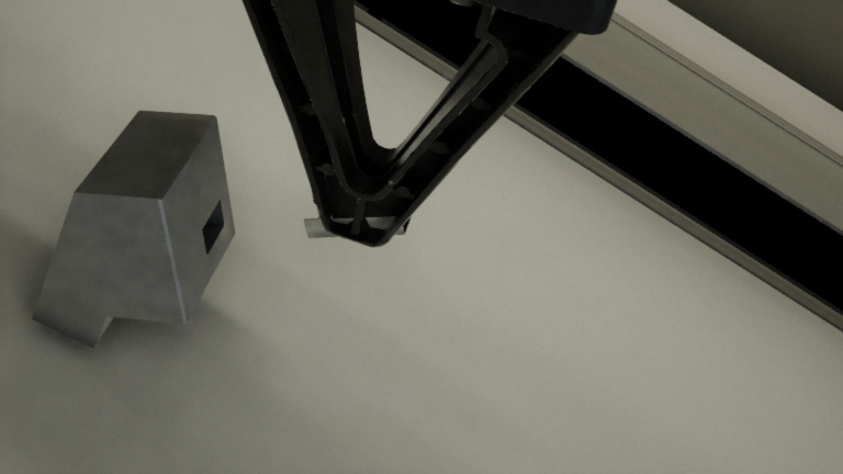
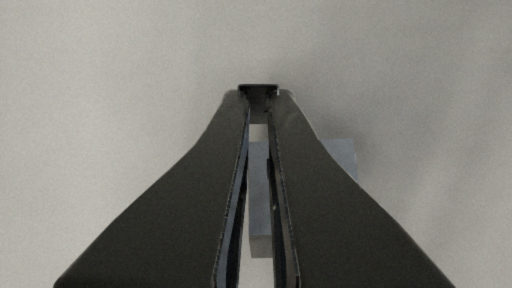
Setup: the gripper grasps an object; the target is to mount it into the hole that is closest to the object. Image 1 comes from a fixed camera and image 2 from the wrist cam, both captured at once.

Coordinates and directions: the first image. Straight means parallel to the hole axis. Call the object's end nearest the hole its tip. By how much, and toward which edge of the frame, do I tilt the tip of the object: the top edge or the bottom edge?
6° toward the top edge
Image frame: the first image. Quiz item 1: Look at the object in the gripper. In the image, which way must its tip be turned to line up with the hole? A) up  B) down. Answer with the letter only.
A
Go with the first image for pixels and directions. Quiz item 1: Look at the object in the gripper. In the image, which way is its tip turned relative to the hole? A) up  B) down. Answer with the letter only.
B
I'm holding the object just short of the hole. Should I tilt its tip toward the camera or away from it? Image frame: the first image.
Toward the camera.
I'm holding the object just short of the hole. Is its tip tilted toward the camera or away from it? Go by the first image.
Away from the camera.
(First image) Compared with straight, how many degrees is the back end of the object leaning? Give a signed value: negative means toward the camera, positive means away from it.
-5°
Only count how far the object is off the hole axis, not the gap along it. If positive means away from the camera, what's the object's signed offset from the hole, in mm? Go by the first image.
+5.9 mm
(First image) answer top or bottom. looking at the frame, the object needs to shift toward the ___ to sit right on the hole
bottom
